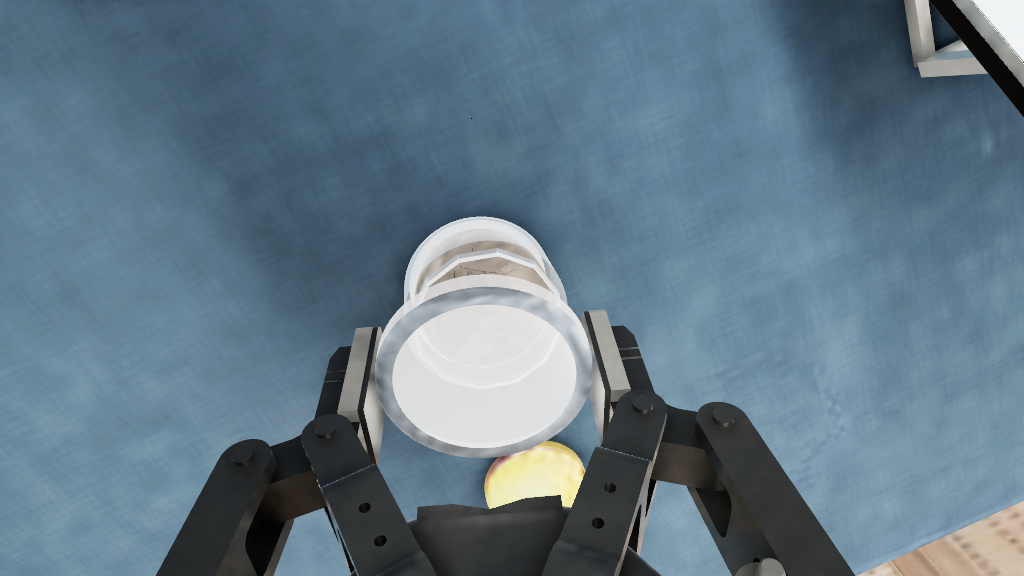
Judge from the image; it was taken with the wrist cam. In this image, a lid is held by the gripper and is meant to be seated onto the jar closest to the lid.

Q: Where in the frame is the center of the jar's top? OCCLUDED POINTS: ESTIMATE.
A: (488, 324)
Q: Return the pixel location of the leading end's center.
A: (484, 365)
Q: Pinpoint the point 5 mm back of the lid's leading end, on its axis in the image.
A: (484, 376)
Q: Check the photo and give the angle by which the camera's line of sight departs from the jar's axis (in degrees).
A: 28 deg
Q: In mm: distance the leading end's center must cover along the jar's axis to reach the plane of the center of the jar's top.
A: 45 mm
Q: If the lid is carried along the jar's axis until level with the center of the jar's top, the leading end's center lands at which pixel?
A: (469, 300)
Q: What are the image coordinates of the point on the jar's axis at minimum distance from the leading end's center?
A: (506, 393)
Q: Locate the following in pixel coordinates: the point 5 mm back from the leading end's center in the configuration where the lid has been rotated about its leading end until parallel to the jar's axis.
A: (486, 374)
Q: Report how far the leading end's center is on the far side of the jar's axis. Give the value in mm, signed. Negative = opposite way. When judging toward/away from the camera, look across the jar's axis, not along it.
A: -11
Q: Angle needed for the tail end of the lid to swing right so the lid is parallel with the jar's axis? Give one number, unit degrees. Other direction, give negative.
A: 6
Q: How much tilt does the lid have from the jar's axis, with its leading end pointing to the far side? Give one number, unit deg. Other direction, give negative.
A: -6
